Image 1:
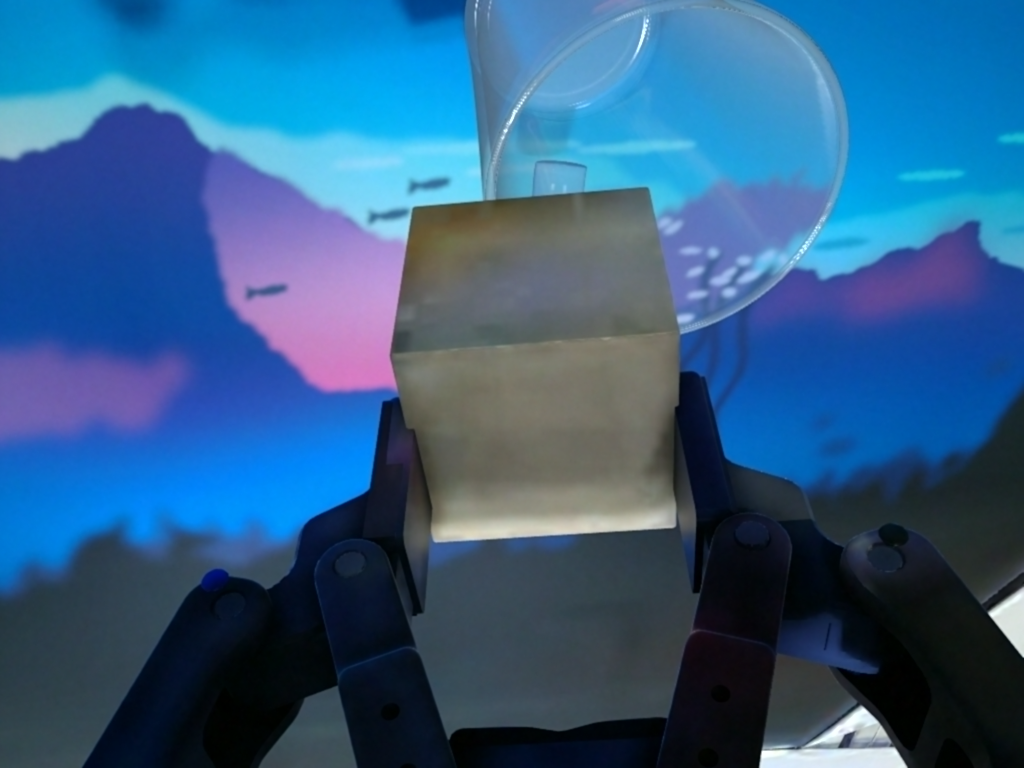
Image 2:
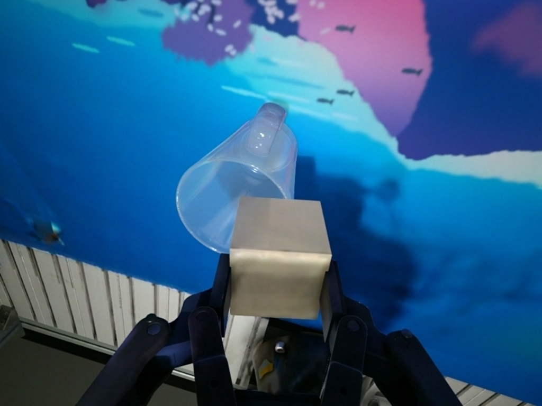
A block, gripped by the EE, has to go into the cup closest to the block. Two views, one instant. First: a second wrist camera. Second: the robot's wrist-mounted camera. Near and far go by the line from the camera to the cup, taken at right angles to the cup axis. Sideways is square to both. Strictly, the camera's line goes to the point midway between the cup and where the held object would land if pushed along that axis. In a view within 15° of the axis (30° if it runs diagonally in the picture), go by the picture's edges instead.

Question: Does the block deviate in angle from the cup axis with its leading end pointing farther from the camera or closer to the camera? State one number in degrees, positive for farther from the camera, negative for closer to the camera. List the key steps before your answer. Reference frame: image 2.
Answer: Leading end at (277, 230)
50 mm back along its center line: (277, 288)
If it were straight, that would be at (261, 287)
The difference has a component of 3.7 px closer to the camera
At about 1.28 px/mm, that's 3.7 / 1.28 = 2.9 mm
Its back end leans asin(2.9 / 50) = 3° that way, so its leading end points farther from the camera
So: 3
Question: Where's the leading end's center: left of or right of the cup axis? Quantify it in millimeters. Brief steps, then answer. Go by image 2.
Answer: Leading end at (277, 230), cup at (232, 213)
Gap along the axis ≈ 20.9 mm
Pushed straight in, it lands at (282, 212)
Its miss has a component of 45.7 px right
Scale that way ≈ 1.36 px/mm
Offset = 45.7 / 1.36 = 33.6 mm
So: Right, 33.6 mm
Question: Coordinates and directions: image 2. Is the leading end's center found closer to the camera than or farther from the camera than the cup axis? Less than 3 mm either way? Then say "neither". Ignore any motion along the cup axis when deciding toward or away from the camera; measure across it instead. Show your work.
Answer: Image 2: leading end at (277, 230), cup at (232, 213)
Image 1: leading end at (539, 293), cup at (670, 190)
Let g be the gap along the axis, d the offset away from image 2's camera, and s the offset to the right in image 2
s ≈ 33.6 mm
In image 2 it looks -3.4 mm out along the axis: 0.63 g + 0.77 d - 0.09 s = -3.4
In image 1 it looks 3.1 mm out along the axis: 0.55 g - 0.61 d - 0.57 s = 3.1
Solving: g = 20.9 mm, d = -17.6 mm
So: Closer
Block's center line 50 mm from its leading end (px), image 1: (543, 447)
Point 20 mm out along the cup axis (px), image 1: (696, 231)
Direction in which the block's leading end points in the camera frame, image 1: [0.00, -0.65, 0.76]
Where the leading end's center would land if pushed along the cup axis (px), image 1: (522, 246)
